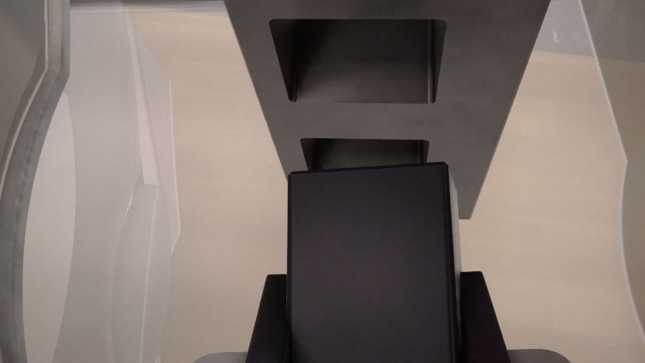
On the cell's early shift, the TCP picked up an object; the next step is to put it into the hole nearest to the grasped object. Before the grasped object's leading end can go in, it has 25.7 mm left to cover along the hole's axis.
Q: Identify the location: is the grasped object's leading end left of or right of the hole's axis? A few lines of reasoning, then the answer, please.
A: Leading end at [378, 181], hole at [359, 65]
Gap along the axis ≈ 25.7 mm
Pushed straight in, it lands at [380, 82]
Its miss has a component of 21.9 px right
Scale that way ≈ 4.23 px/mm
Offset = 21.9 / 4.23 = 5.2 mm
Final answer: Right
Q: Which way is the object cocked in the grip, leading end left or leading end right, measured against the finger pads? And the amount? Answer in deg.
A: 0°
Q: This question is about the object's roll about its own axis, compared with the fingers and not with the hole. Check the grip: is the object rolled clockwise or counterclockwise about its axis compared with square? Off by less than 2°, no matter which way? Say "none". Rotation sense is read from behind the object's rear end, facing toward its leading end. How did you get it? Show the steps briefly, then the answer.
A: Across its leading end, its midline runs from [306, 185] to [452, 176]
Square in the fingers, that would run from [304, 183] to [452, 179]
So it's rolled about 10° counterclockwise
Final answer: Counterclockwise
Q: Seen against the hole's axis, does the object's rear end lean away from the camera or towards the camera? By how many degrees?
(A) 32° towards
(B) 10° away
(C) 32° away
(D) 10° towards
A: B
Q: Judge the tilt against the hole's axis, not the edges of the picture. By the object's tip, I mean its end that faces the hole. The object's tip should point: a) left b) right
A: b
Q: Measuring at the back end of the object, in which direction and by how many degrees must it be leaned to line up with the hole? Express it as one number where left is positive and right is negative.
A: +3°
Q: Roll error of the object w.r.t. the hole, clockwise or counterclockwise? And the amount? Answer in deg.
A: Counterclockwise, 9°
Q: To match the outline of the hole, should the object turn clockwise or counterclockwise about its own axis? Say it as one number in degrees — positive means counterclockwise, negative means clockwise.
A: -9
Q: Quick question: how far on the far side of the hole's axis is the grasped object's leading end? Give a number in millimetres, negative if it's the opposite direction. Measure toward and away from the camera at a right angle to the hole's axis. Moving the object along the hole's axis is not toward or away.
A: 7.7
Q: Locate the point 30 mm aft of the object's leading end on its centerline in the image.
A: [382, 315]
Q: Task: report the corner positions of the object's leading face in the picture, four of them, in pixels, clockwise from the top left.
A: [286, 170], [447, 159], [457, 190], [324, 198]
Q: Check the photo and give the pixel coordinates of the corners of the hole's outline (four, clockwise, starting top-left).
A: [267, 18], [447, 19], [435, 103], [289, 102]
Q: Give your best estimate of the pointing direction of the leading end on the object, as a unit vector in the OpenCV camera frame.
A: [-0.02, -0.98, 0.21]
